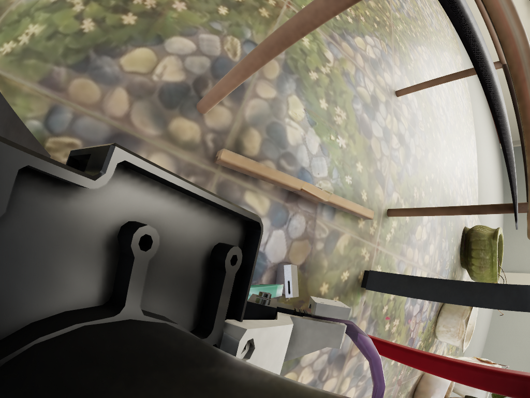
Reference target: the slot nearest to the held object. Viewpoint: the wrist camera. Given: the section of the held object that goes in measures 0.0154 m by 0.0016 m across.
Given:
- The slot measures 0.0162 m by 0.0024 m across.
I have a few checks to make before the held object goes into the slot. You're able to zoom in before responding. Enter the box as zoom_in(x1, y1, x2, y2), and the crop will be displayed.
zoom_in(230, 250, 330, 350)
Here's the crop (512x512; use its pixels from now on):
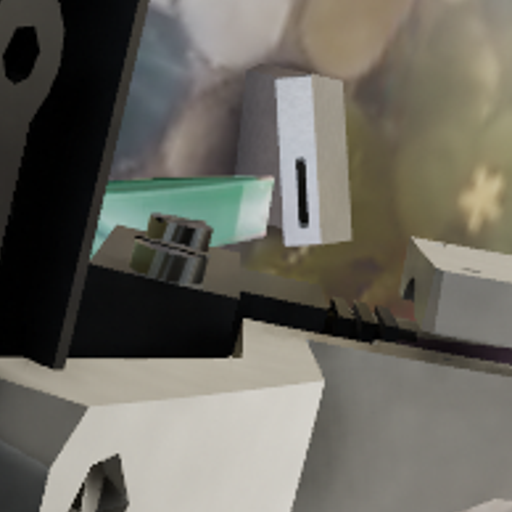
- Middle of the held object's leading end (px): (267, 206)
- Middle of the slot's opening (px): (302, 193)
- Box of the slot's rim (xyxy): [296, 162, 308, 223]
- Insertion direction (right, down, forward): [0.39, 0.30, 0.87]
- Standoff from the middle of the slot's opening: 30.1 mm
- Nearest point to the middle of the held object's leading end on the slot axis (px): (264, 194)
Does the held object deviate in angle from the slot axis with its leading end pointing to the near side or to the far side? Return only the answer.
Near side
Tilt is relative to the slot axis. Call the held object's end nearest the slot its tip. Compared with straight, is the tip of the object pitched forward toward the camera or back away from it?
The tip is pitched forward toward the camera.
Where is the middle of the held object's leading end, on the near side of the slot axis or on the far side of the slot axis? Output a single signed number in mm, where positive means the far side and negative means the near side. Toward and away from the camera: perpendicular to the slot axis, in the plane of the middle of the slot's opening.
-0.7
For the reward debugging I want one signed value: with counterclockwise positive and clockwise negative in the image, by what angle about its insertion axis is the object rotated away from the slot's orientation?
-13.7°
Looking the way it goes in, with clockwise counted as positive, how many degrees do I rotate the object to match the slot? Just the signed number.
-13.7
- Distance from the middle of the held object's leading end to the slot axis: 3.1 mm
